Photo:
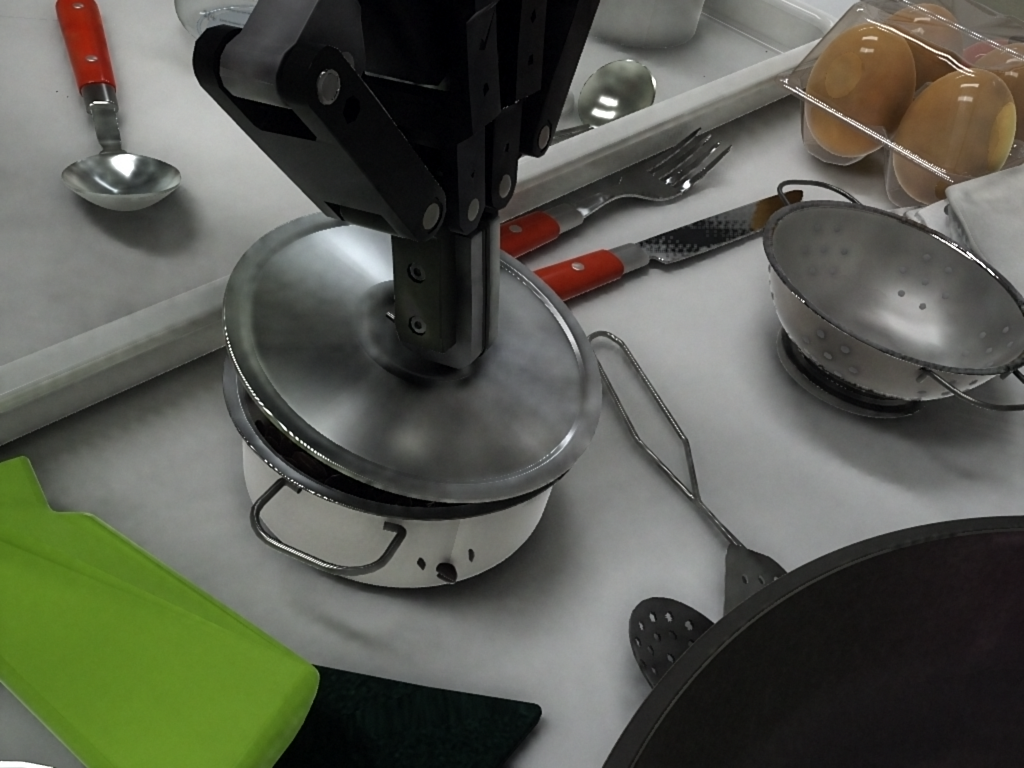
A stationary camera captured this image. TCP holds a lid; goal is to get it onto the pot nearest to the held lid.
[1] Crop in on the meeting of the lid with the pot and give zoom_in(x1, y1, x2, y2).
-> zoom_in(130, 50, 750, 670)
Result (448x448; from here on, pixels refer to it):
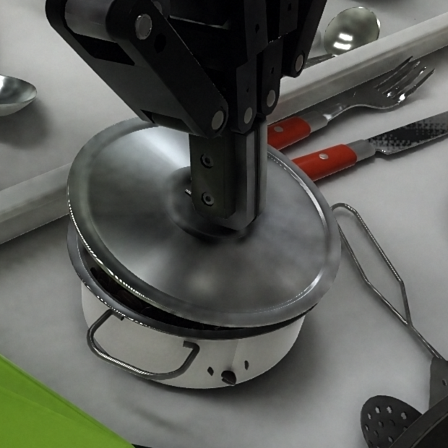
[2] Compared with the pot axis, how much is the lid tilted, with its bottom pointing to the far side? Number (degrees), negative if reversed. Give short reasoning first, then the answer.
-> If it were straight, the lid would be seen about 51° from end-on
It's seen about 47° from end-on
Its tail end leans 51 - 47 = 4° to the near side, so its bottom points to the far side
Answer: 4
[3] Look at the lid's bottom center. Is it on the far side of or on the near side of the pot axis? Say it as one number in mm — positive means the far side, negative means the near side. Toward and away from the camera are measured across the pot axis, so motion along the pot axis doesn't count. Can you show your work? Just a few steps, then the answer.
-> Bottom at [209, 213], pot at [204, 238]
Gap along the axis ≈ 18.3 mm
Pushed straight on, it lands at [203, 251]
Its miss has a component of 12.2 px to the near side
Scale that way ≈ 1.77 px/mm
Offset = 12.2 / 1.77 = 6.9 mm
Answer: -6.9
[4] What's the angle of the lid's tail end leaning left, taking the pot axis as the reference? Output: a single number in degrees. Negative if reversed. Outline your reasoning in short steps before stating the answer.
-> Bottom at [209, 213]
10 mm back along its center line: [217, 193]
If it were straight, that would be at [212, 190]
The difference has a component of 5.3 px right
At about 2.9 px/mm, that's 5.3 / 2.9 = 1.8 mm
Its tail end leans asin(1.8 / 10) = 10° that way, so its bottom points left
Answer: -10
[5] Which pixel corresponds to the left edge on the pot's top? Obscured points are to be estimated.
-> [69, 217]
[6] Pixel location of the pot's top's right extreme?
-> [335, 259]
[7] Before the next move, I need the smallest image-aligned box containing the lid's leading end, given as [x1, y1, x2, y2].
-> [66, 118, 339, 329]
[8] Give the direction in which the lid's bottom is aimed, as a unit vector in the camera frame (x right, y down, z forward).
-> [-0.35, 0.65, 0.67]
